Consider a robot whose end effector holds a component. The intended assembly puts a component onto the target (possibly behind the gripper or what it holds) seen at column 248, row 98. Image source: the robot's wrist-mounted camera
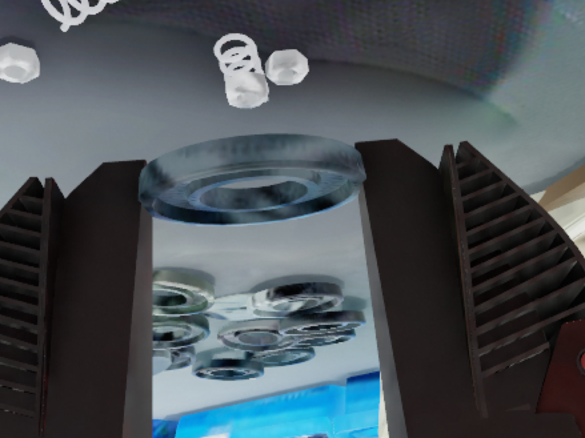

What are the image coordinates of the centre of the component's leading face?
(252, 173)
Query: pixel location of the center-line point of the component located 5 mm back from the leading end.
(254, 195)
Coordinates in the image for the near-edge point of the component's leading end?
(249, 134)
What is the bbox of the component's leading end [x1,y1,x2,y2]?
[139, 133, 361, 202]
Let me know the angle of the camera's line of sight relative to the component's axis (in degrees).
72.9°
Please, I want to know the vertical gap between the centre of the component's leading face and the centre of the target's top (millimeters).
20.3 mm
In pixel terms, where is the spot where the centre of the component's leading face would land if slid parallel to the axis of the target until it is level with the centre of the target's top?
(245, 92)
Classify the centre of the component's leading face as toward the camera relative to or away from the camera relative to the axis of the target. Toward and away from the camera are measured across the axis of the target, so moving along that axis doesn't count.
Toward
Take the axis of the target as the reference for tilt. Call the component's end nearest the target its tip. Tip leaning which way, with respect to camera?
Toward the camera.
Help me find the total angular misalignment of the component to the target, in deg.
9.9°
